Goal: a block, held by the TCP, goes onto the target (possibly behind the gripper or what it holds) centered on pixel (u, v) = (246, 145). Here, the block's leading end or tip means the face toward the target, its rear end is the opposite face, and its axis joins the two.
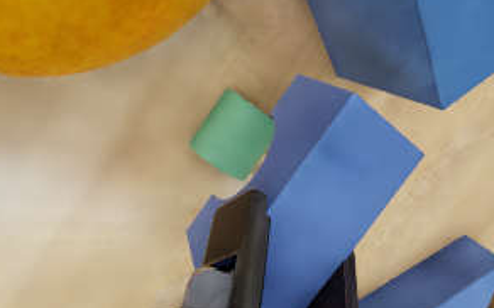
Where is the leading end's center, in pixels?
x=275, y=175
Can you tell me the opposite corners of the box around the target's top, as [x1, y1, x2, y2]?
[217, 112, 275, 178]
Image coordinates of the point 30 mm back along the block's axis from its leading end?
x=307, y=211
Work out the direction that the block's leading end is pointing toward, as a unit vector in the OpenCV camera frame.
[-0.33, -0.31, 0.89]
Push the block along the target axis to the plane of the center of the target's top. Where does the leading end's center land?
x=246, y=145
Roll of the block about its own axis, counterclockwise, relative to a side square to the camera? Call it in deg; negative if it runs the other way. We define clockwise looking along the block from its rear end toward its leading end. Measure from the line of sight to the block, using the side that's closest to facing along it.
14.6
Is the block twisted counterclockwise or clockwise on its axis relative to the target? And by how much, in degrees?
clockwise, 0.7 degrees
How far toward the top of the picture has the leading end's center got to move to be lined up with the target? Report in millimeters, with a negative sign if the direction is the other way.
0.1
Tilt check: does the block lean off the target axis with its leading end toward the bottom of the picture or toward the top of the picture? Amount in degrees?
down, 1.8 degrees
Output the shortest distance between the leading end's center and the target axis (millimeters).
0.1 mm
